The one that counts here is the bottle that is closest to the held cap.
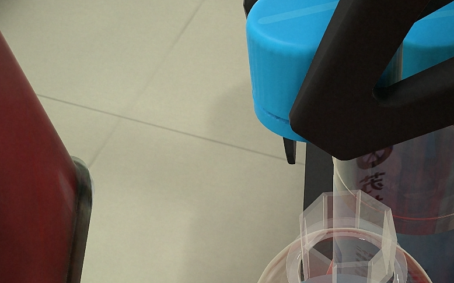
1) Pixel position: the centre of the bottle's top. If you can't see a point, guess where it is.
(346, 227)
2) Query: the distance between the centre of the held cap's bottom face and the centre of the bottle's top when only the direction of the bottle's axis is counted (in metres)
0.0422 m
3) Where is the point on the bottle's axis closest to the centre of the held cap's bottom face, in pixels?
(350, 109)
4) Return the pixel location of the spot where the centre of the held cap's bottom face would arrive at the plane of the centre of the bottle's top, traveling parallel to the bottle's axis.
(327, 216)
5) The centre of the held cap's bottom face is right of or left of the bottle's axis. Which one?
Left
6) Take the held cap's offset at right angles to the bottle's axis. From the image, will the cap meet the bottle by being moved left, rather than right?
No
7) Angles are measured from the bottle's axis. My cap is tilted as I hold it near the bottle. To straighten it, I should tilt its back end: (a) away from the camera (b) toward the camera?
b
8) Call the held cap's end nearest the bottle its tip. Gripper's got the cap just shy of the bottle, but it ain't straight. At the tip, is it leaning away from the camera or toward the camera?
Toward
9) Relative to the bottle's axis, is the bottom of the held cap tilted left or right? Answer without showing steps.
Right
